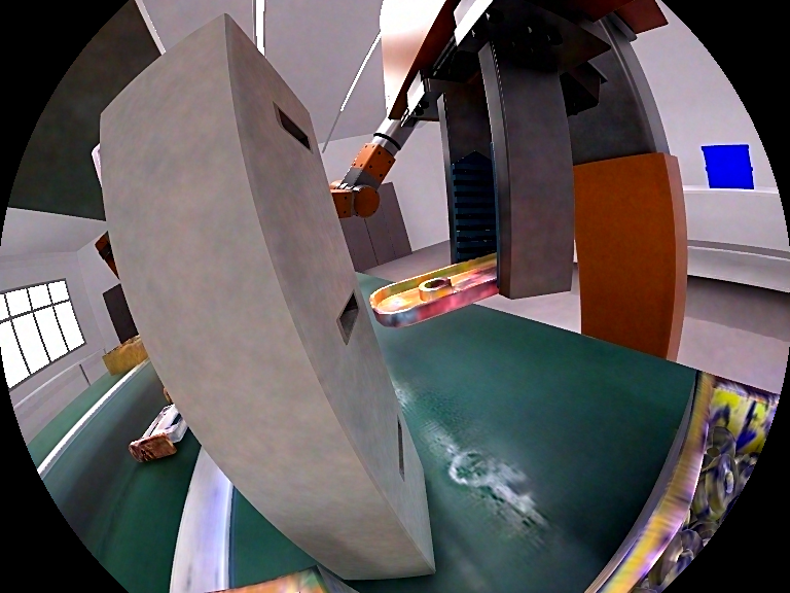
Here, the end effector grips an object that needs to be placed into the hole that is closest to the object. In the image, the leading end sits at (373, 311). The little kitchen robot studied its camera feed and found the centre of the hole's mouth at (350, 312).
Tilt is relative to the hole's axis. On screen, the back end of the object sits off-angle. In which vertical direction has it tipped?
Up
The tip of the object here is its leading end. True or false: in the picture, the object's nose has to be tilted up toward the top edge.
True
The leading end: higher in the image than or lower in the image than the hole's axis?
Lower
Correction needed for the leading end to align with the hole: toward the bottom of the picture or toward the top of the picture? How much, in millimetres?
1.4 mm up
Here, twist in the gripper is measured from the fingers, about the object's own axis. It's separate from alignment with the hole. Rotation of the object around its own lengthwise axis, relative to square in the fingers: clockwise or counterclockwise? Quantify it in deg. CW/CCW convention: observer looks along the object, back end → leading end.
5.1° counterclockwise
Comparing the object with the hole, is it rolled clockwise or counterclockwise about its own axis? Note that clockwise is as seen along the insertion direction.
Counterclockwise
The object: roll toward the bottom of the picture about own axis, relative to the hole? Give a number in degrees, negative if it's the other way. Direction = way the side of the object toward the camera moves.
6.5
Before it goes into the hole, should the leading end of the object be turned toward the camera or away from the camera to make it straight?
away
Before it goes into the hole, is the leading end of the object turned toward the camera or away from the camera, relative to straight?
toward
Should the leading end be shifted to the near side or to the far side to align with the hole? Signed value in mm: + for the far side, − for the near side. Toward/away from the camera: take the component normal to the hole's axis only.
-5.6
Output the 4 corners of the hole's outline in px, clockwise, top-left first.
(353, 292), (358, 308), (347, 340), (339, 318)
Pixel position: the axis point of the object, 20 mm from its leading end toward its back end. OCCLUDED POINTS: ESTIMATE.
(436, 291)
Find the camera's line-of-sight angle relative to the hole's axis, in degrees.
76.9
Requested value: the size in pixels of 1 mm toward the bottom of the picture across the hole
3.6
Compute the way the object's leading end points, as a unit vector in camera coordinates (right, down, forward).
[-0.94, 0.31, -0.11]
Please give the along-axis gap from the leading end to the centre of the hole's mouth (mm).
5.5
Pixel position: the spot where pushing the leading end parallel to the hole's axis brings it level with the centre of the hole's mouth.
(356, 316)
